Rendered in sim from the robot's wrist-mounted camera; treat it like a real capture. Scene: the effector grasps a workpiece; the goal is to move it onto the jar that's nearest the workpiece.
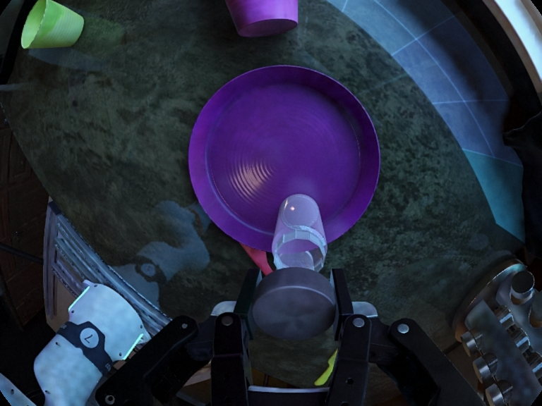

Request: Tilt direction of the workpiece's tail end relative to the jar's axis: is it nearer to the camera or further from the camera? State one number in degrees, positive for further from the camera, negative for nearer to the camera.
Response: 1.4
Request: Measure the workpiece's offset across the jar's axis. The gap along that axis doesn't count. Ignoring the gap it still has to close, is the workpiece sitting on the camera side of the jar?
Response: Yes
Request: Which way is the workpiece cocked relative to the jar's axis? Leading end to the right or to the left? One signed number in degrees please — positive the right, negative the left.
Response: 0.6
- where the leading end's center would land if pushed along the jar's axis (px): [296, 256]
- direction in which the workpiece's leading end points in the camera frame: [0.12, -0.36, 0.93]
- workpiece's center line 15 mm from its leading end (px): [293, 317]
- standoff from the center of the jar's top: 42 mm
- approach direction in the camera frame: [0.11, -0.34, 0.94]
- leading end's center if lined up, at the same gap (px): [299, 300]
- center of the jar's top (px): [299, 259]
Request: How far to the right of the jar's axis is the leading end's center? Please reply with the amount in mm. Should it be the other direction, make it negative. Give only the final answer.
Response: -2
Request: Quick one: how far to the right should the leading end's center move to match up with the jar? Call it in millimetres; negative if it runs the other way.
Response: 2
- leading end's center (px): [294, 297]
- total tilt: 1.6°
